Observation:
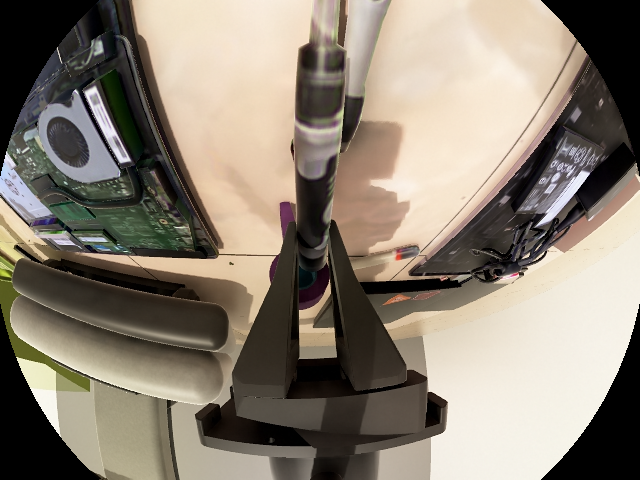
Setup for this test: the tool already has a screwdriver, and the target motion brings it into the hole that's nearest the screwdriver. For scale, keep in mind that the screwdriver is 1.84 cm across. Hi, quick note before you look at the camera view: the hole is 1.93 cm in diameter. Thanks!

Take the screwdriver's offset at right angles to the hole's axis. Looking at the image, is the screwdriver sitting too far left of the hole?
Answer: No
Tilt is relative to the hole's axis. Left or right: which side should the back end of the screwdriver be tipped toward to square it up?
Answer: Right
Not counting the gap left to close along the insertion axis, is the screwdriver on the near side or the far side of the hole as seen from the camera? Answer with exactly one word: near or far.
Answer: far
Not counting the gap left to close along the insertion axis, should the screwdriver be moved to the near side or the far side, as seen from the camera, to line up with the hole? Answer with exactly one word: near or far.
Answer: near
